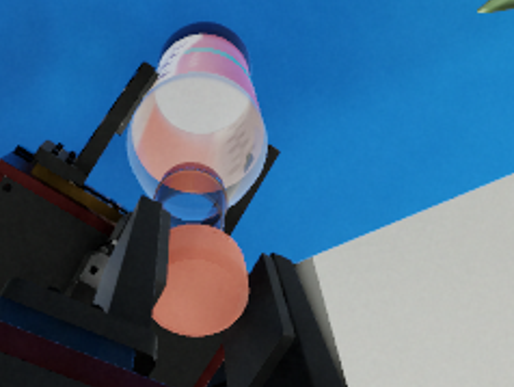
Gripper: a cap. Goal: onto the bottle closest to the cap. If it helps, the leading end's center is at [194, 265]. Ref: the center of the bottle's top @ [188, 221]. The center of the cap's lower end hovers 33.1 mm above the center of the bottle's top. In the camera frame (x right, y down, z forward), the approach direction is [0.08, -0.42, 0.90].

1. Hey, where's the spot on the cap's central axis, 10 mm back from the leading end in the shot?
[194, 286]

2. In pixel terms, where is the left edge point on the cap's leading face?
[145, 262]

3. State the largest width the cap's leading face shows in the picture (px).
99

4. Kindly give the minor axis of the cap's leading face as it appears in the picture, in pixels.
83

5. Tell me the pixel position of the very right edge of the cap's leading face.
[244, 269]

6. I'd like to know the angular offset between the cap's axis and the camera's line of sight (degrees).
34

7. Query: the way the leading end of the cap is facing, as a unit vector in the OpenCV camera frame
[0.05, -0.39, 0.92]

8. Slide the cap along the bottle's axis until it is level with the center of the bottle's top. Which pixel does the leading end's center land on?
[198, 210]

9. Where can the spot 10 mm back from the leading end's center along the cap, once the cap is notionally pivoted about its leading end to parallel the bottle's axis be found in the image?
[193, 287]

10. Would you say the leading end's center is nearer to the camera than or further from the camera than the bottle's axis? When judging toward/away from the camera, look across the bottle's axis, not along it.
nearer

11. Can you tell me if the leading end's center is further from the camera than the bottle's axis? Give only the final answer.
no

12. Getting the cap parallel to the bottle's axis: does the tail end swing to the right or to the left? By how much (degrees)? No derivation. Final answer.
1° left
